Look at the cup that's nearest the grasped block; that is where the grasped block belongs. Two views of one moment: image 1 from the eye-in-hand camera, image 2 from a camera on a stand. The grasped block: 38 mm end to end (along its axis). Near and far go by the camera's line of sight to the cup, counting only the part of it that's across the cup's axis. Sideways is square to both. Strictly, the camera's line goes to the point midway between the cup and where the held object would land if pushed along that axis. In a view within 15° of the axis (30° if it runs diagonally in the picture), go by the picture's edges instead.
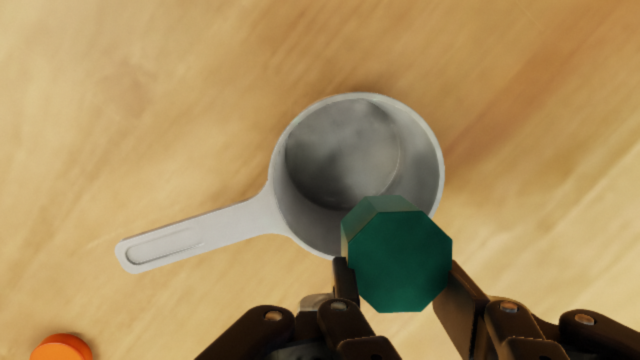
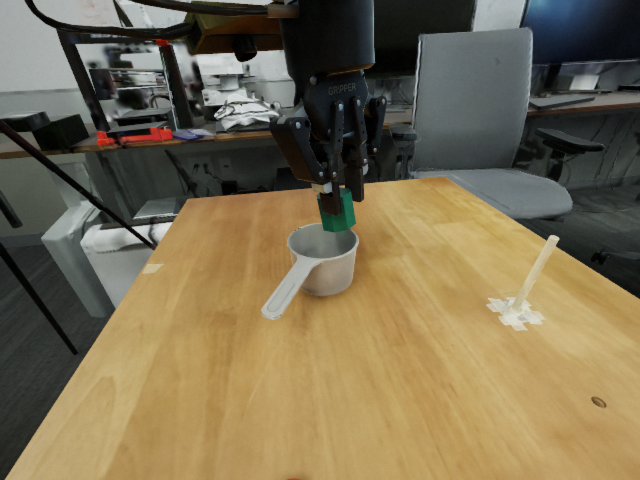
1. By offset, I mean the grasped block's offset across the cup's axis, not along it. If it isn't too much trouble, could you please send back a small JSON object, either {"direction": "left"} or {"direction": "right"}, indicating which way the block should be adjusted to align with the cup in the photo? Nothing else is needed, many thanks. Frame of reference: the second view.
{"direction": "left"}
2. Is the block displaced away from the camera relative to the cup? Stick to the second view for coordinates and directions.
No
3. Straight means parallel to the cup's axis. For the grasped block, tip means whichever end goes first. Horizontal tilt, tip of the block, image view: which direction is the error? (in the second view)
Right
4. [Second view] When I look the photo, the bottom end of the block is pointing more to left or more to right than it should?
right
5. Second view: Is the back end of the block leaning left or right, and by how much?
Left, 9°
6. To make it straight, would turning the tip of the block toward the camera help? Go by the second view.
No
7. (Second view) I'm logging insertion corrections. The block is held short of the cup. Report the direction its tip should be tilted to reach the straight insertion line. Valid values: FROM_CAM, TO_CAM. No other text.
FROM_CAM
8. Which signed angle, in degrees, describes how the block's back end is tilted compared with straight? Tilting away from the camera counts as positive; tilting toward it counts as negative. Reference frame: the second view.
+5°
